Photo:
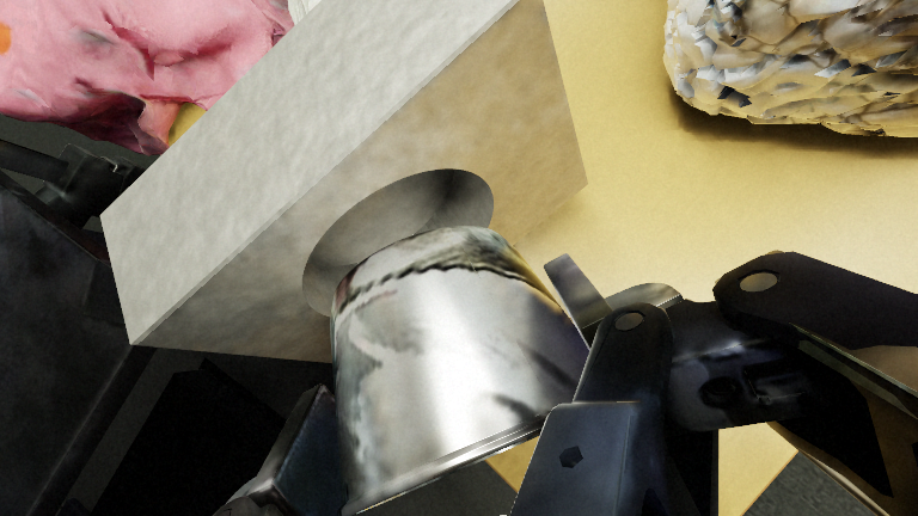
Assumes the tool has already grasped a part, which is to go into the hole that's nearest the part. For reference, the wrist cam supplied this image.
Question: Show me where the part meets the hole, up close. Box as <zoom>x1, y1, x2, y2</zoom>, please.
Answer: <zoom>160, 10, 590, 440</zoom>
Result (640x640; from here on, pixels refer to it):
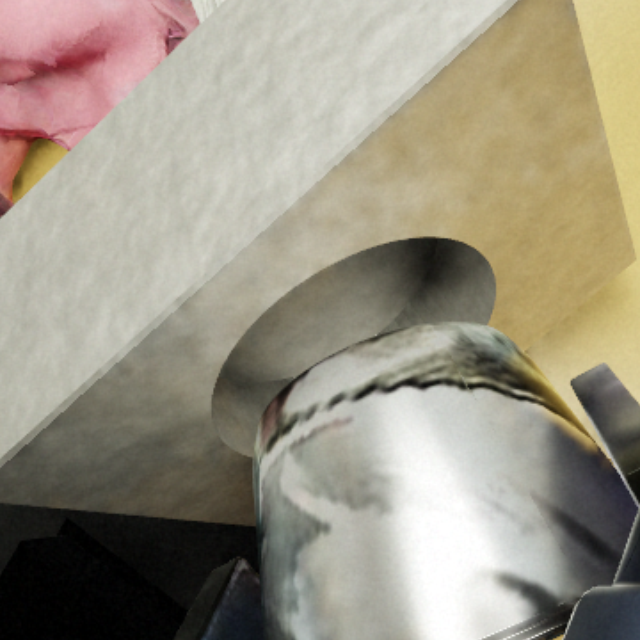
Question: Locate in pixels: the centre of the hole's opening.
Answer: [366, 361]
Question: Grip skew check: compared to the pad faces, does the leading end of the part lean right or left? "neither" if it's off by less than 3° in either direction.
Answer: neither
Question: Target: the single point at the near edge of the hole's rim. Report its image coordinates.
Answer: [310, 276]
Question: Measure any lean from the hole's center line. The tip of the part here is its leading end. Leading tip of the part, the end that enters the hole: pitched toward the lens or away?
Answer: Toward the lens
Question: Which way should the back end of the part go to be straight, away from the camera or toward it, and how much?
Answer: Toward the camera, 2 degrees.
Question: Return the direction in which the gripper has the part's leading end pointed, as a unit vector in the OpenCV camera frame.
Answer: [-0.36, -0.83, 0.42]
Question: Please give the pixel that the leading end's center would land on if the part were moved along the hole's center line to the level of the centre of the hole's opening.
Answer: [366, 361]
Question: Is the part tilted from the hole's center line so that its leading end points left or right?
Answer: right
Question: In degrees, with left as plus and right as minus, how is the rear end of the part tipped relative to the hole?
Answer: +11°
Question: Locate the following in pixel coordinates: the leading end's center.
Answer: [389, 396]
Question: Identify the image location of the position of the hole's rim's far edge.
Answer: [402, 416]
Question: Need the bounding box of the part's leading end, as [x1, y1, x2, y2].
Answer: [255, 316, 511, 458]
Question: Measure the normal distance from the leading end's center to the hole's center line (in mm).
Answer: 0.2 mm
